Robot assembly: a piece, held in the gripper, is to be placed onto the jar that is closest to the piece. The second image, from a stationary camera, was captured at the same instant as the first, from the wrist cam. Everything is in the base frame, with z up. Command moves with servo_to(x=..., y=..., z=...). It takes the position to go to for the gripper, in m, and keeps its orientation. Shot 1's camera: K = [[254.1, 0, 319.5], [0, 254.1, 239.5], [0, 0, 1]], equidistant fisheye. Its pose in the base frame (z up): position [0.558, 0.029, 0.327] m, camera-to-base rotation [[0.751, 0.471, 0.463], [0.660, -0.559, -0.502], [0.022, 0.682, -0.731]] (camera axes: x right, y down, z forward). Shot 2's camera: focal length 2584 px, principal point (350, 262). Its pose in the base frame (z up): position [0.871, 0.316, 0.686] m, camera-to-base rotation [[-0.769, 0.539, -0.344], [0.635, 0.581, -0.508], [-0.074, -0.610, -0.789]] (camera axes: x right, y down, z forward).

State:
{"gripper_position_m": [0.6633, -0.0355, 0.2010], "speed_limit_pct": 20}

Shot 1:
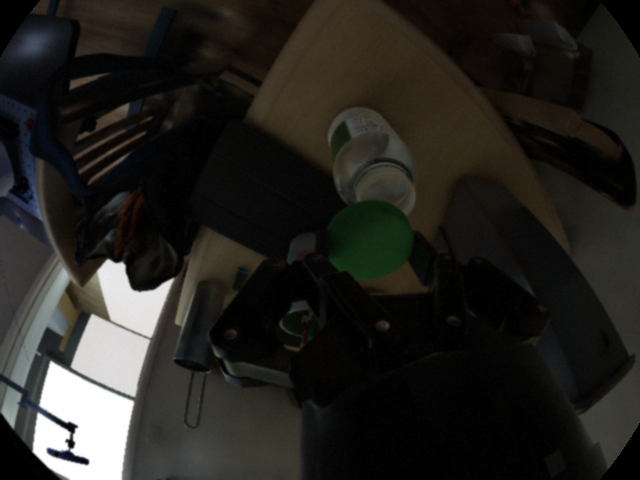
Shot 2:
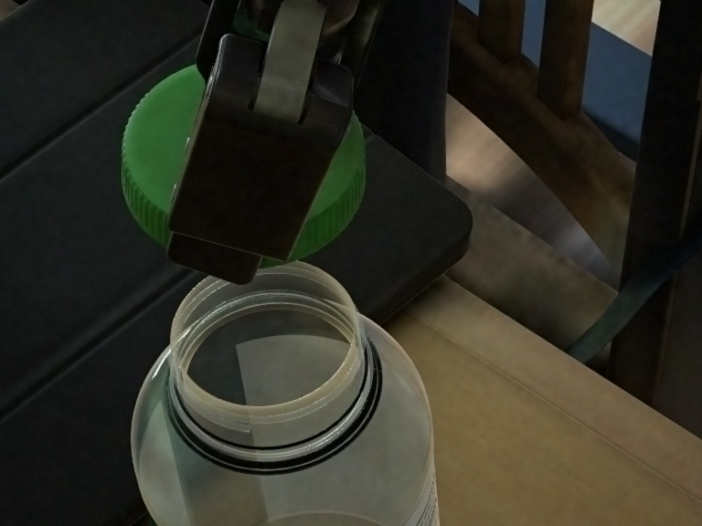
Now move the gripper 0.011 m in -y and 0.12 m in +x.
servo_to(x=0.7833, y=-0.0465, z=0.2010)
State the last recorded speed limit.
20%
